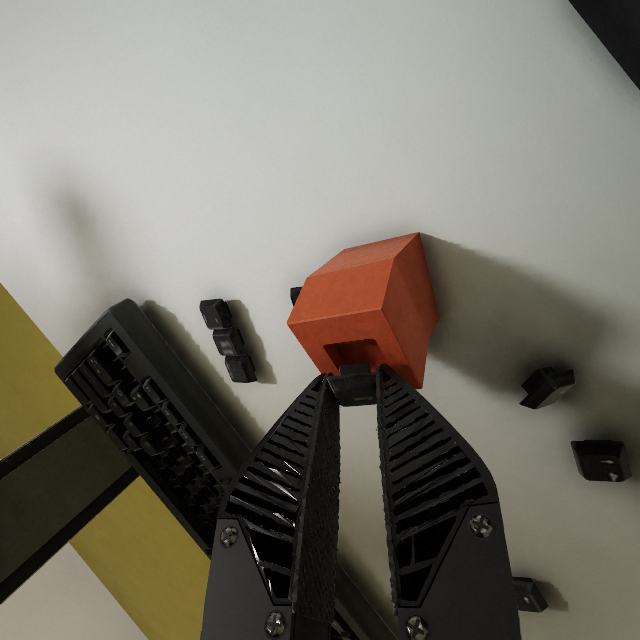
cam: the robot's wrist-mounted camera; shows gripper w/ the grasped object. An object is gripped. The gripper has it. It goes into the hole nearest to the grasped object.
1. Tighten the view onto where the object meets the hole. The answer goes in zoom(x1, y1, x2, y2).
zoom(280, 320, 420, 460)
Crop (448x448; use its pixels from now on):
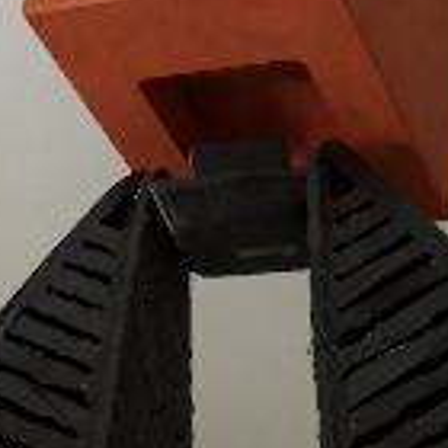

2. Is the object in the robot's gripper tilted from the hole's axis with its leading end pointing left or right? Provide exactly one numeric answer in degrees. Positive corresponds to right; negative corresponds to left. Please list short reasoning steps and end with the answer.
Leading end at [243, 161]
10 mm back along its center line: [248, 249]
If it were straight, that would be at [223, 237]
The difference has a component of 27.6 px right
At about 9.75 px/mm, that's 27.6 / 9.75 = 2.8 mm
Its tail end leans asin(2.8 / 10) = 16° that way, so its leading end points left
Final answer: -16

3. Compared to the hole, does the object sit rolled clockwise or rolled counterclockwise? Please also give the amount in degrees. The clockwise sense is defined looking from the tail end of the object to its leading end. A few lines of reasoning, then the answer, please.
Across its leading end, its midline runs from [197, 165] to [290, 157]
Matched to the hole, that would run from [201, 171] to [286, 151]
So it's rolled about 17° clockwise
Final answer: clockwise, 17 degrees

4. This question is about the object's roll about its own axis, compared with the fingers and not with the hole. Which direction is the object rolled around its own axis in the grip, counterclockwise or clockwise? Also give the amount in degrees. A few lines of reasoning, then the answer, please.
Across its leading end, its midline runs from [197, 165] to [290, 157]
Square in the fingers, that would run from [199, 168] to [288, 154]
So it's rolled about 9° clockwise
Final answer: clockwise, 9 degrees

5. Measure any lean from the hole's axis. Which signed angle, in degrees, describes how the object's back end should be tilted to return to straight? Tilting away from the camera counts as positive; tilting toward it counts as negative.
-10°

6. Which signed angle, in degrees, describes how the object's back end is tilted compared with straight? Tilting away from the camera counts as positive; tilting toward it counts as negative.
+10°

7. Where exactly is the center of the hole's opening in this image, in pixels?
[251, 130]

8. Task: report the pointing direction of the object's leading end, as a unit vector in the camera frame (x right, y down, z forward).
[-0.01, -0.85, 0.53]

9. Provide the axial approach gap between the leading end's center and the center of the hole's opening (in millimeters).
4.0 mm

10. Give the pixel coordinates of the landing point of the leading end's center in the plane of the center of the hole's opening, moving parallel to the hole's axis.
[251, 133]

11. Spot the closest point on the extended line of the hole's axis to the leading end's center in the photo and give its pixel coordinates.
[244, 159]
